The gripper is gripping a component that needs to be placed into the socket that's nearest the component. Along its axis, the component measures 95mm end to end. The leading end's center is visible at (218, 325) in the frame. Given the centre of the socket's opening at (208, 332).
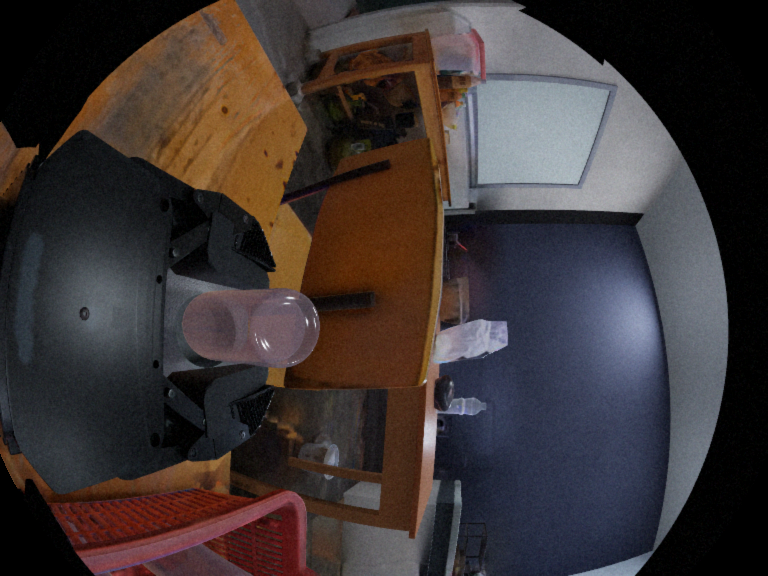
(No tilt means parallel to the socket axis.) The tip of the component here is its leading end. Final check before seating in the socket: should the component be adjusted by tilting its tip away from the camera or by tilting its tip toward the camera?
It should be adjusted by tilting its tip 17° toward the camera.
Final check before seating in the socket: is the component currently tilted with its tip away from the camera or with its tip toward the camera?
It is tilted with its tip 17° away from the camera.
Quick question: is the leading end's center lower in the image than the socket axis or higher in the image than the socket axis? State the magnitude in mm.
6.3 mm higher
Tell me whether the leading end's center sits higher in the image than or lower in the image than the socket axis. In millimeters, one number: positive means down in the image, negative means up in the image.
-6.3
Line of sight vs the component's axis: 26 degrees
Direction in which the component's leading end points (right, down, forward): [-0.86, 0.07, 0.51]
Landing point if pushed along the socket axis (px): (208, 324)
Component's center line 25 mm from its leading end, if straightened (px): (240, 327)
